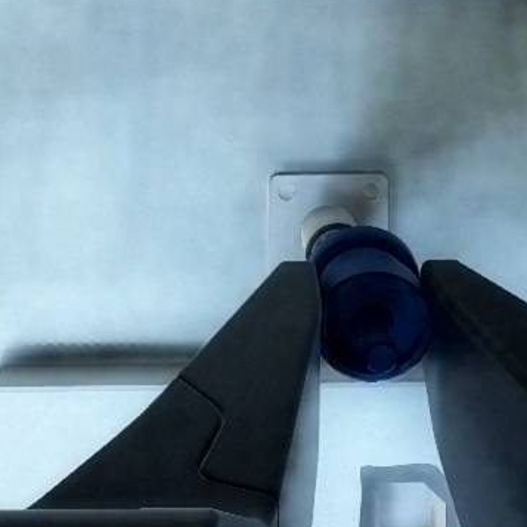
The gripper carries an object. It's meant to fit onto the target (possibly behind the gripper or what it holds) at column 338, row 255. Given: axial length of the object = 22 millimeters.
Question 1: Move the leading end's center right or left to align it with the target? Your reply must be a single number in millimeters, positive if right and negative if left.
-2.8
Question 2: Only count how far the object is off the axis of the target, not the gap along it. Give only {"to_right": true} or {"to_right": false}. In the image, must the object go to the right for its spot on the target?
{"to_right": false}
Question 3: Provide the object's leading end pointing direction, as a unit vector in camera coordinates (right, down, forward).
[0.00, -0.26, 0.97]
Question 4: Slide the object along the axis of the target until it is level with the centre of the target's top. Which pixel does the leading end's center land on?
x=359, y=275
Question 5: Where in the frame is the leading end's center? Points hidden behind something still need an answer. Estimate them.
x=360, y=278
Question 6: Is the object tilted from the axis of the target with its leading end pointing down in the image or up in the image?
Up
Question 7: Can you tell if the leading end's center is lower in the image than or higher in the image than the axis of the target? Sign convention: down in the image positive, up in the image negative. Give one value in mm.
2.6
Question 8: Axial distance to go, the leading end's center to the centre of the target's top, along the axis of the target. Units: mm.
Hard to tell when looking along the axis: probably 0 to 4 mm. A look from the side would settle it.
